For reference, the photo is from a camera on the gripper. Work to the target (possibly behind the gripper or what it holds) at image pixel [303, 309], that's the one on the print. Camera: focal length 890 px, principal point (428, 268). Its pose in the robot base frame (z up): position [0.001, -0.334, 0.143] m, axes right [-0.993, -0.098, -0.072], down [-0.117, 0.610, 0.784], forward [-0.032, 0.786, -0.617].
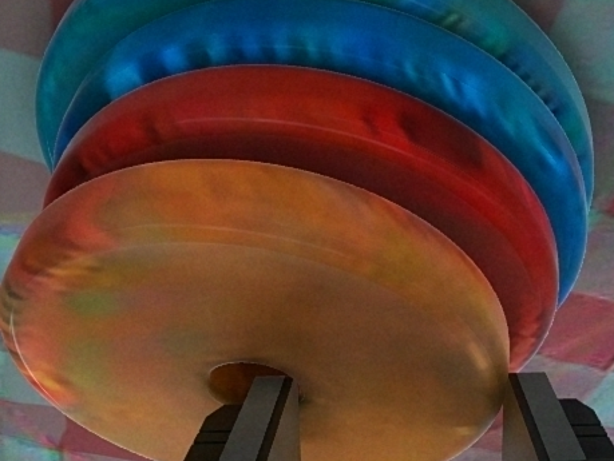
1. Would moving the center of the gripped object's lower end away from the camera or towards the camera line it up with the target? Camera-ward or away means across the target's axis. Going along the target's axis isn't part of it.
Away

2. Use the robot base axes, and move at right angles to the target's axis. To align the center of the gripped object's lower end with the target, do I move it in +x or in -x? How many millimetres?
-x, 5.1 mm

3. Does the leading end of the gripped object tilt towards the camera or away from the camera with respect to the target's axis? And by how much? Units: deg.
Away, 0.1°

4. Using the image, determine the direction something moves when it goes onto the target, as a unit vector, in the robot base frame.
[0.00, 0.00, -1.00]

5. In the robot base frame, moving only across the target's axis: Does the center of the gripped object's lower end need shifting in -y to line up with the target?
No

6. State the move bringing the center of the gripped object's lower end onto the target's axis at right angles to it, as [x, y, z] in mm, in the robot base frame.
[-5.1, 5.2, 0.0]

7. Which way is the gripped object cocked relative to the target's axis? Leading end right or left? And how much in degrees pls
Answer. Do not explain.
0.0°

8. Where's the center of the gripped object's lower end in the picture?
(269, 319)

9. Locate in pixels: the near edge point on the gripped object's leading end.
(298, 161)

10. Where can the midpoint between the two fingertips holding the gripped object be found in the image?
(401, 439)

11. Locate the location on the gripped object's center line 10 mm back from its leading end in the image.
(259, 365)

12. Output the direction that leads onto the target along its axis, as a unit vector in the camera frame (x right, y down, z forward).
[0.07, -0.78, 0.62]

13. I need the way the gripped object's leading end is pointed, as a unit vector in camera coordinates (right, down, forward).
[0.07, -0.78, 0.62]

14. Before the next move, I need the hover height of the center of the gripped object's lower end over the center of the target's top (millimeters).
6.6 mm

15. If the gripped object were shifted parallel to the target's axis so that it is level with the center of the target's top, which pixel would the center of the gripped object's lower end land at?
(276, 290)

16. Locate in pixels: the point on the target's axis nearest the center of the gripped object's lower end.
(297, 338)
